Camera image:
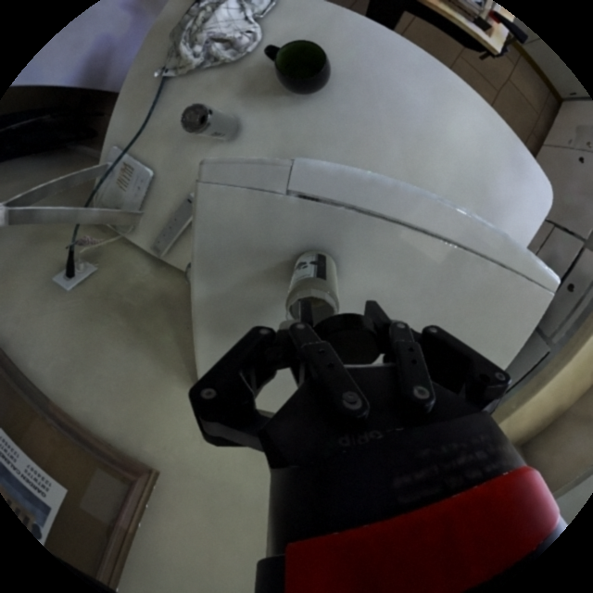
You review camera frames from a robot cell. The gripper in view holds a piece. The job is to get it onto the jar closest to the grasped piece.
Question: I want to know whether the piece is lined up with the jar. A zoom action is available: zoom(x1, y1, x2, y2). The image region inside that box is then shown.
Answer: zoom(260, 220, 440, 400)
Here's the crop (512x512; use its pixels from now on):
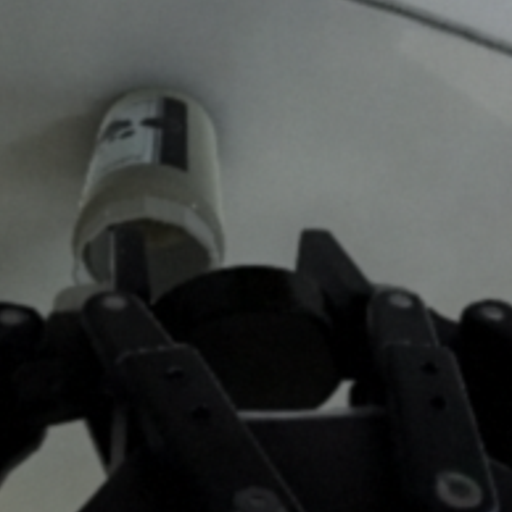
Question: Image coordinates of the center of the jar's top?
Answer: [145, 276]
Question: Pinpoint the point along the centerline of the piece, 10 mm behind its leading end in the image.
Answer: [243, 374]
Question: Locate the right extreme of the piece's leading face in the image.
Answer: [336, 331]
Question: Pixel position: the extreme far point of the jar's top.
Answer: [147, 333]
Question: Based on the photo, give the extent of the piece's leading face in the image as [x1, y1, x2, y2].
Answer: [135, 264, 337, 399]
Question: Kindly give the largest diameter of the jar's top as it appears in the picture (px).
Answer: 147 px
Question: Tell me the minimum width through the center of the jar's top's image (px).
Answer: 118 px
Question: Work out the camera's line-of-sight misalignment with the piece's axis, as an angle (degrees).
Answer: 50°
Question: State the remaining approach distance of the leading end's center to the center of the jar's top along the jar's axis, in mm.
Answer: 31.6 mm
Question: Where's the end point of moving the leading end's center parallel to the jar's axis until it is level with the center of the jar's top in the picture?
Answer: [230, 258]
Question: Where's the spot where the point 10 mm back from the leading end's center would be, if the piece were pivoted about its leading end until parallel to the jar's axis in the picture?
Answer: [239, 370]
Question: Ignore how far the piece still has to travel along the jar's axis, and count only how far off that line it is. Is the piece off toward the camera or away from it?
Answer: toward
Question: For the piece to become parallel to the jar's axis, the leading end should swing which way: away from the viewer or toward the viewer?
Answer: away
